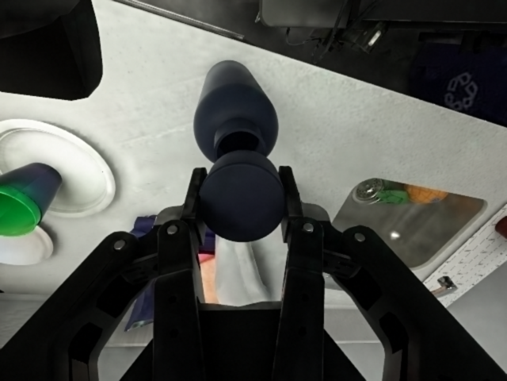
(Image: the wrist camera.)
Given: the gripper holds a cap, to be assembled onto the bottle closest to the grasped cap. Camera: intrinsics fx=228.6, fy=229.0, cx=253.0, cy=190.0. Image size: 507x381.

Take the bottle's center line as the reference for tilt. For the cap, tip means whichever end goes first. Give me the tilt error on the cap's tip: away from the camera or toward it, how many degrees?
Away from the camera, 13.6°
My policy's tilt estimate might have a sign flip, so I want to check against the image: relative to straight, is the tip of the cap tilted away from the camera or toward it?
The tip is tilted away from the camera.
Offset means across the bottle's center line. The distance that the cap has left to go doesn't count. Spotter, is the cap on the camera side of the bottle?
No
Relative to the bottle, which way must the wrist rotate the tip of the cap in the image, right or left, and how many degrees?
Left, 4.7 degrees
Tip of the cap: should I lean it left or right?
Left.
